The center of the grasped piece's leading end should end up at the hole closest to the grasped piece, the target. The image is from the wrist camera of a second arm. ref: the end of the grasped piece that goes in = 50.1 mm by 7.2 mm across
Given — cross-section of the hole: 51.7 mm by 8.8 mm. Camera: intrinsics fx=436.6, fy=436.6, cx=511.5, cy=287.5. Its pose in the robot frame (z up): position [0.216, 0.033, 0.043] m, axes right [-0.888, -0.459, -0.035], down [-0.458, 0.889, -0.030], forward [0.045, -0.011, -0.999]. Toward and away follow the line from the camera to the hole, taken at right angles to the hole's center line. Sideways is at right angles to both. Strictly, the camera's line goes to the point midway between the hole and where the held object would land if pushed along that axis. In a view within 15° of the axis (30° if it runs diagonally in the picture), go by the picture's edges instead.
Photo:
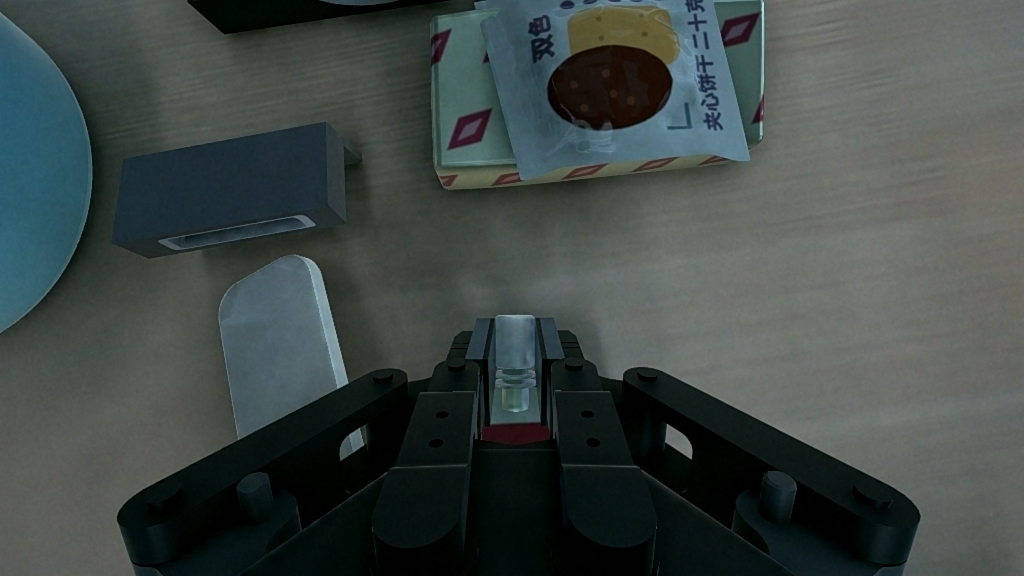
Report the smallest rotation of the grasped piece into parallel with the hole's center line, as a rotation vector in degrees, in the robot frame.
[-1, 3, -11]
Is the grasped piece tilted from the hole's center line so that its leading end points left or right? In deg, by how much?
Left, 10 deg
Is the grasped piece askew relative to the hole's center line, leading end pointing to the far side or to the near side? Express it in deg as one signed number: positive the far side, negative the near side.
6
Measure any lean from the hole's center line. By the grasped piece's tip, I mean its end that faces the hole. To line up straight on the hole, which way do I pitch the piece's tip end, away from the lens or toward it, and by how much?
Toward the lens, 6°
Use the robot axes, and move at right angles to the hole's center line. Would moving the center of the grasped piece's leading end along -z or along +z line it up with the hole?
+z
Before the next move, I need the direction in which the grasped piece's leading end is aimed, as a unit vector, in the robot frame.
[0.73, -0.63, -0.26]
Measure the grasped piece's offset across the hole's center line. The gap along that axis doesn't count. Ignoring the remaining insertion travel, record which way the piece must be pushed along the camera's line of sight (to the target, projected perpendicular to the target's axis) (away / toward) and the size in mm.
Toward, 14.4 mm
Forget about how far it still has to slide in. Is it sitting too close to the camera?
No
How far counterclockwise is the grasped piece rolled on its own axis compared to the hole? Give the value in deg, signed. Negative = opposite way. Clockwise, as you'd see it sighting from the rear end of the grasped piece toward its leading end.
16
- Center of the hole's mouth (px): x=237, y=233
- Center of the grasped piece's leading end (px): x=263, y=271
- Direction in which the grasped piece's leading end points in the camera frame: [-0.35, -0.89, 0.29]
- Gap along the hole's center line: 9.9 mm
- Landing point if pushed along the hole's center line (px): x=264, y=249
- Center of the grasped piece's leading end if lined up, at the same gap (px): x=236, y=256
